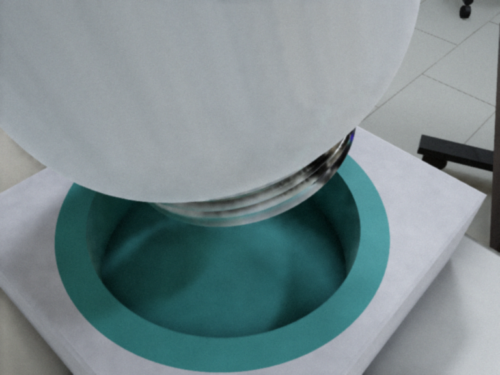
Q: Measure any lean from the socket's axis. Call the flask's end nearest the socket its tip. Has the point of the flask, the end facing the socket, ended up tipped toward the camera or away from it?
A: Away from it
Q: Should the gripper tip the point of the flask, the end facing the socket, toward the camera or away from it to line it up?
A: Toward the camera
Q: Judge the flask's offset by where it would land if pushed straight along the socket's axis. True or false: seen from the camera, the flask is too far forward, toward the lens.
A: False
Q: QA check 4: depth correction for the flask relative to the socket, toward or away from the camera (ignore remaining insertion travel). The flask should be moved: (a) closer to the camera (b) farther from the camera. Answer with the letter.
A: a
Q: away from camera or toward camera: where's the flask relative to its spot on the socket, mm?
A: away from camera, 17.5 mm
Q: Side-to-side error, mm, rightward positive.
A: 3.4 mm
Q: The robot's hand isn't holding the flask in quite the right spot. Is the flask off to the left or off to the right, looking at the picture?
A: It's off to the right.
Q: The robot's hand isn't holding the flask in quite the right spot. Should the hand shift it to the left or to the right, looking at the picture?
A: It should shift it to the left.
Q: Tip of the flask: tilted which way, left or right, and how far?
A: 15° to the right
